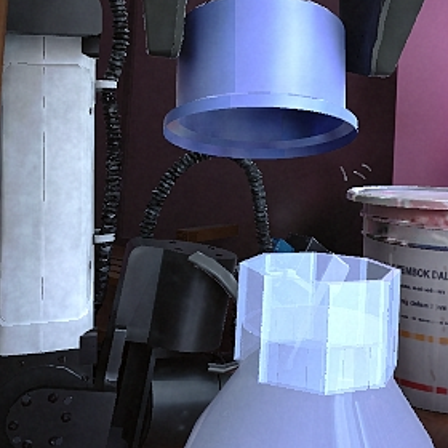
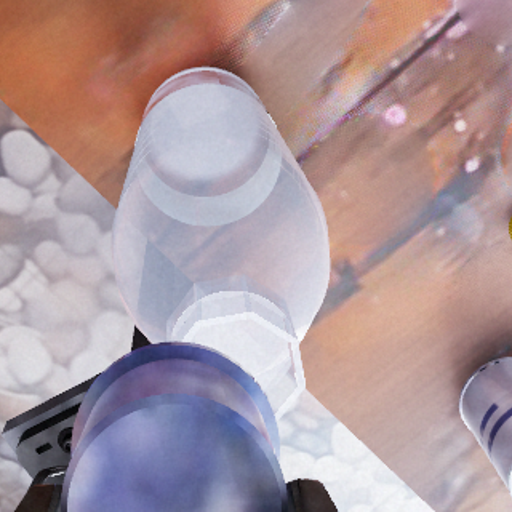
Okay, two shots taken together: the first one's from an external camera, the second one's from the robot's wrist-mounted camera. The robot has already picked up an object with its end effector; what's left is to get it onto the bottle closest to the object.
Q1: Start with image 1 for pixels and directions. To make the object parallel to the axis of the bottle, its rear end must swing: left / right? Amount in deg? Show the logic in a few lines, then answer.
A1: Leading end at (261, 136)
20 mm back along its center line: (261, 30)
If it were straight, that would be at (267, 21)
The difference has a component of 6.9 px left
At about 5.63 px/mm, that's 6.9 / 5.63 = 1.2 mm
Its rear end leans asin(1.2 / 20) = 3° that way, so its leading end points right
Final answer: 3 degrees right

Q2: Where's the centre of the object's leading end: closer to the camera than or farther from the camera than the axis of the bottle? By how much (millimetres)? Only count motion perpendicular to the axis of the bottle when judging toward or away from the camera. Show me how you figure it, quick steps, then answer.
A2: Image 1: leading end at (261, 136), bottle at (321, 266)
Image 2: leading end at (175, 443), bottle at (236, 374)
Let g be the gap along the axis, d the offset away from image 1's camera, and s the offset to the right in image 1
s ≈ -11.5 mm
In image 1 it looks 20.9 mm out along the axis: 0.98 g + 0.19 d + 0.01 s = 20.9
In image 2 it looks 9.3 mm out along the axis: 0.56 g - 0.77 d + 0.31 s = 9.3
Solving: g = 21.6 mm, d = -1.0 mm
Final answer: 1.0 mm closer

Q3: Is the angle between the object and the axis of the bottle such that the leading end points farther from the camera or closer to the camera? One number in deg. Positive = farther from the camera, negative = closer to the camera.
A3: -15
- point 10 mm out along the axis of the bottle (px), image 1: (324, 207)
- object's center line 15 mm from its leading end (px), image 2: (174, 490)
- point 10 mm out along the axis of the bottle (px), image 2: (240, 407)
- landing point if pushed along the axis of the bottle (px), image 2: (177, 366)
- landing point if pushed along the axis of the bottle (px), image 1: (254, 263)
